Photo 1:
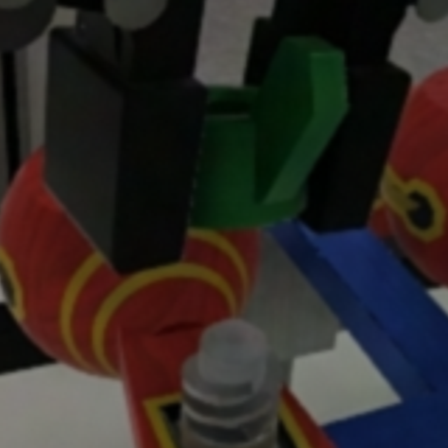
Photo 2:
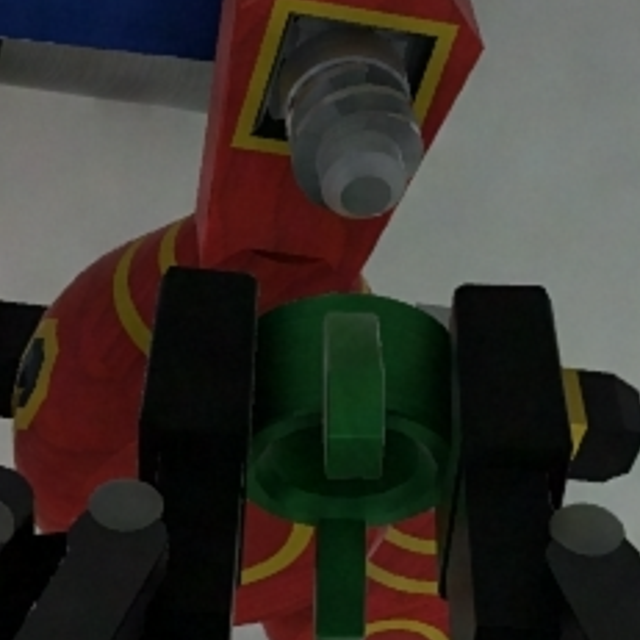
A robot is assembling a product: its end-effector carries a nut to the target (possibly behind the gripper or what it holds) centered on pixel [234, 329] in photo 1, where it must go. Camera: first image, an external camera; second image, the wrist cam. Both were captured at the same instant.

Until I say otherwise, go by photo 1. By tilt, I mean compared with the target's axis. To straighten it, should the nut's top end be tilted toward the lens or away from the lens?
Toward the lens, 11 degrees.
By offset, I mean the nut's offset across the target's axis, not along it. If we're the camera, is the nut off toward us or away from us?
away from us
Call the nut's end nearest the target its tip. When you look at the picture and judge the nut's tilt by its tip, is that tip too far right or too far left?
The tip is too far right.
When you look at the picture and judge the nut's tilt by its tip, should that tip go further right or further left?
The tip should go further left.
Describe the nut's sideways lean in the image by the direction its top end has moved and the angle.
Left, 3°
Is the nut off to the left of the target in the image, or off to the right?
It's off to the left.
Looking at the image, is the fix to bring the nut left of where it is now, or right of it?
The fix is to bring it right.
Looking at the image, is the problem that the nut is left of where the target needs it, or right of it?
It's left of it.
